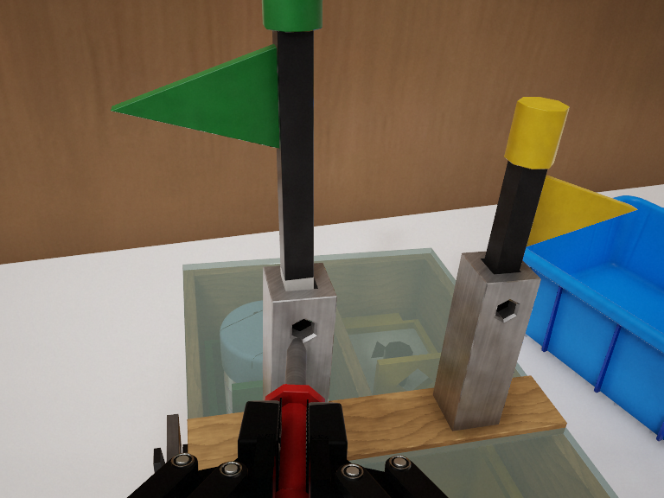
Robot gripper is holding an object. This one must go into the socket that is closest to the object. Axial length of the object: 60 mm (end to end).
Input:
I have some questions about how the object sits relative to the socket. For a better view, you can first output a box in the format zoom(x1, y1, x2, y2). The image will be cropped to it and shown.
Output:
zoom(240, 310, 350, 420)
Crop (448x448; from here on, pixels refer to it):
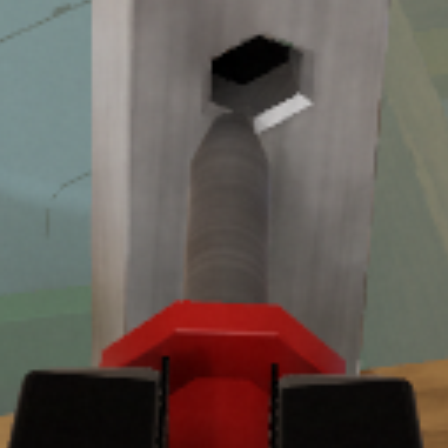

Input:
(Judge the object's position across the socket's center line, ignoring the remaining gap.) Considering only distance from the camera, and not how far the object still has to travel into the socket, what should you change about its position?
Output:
Move it closer to the camera

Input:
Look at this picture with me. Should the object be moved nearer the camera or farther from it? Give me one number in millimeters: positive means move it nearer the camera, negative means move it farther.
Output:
+2.7 mm

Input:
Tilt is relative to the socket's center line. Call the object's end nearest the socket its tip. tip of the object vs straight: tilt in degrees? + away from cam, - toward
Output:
+3°

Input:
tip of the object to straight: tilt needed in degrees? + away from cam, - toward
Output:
-3°

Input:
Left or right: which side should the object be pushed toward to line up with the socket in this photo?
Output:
right

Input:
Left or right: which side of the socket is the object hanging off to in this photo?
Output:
left

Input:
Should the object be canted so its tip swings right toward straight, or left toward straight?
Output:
Left

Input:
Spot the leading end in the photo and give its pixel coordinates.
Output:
(231, 127)

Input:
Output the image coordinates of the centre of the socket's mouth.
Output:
(257, 82)

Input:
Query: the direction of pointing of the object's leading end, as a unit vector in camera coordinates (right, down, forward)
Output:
[-0.03, -0.51, 0.86]

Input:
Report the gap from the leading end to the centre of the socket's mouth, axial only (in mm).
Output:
0.9 mm

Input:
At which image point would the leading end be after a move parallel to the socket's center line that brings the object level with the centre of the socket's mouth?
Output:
(229, 119)
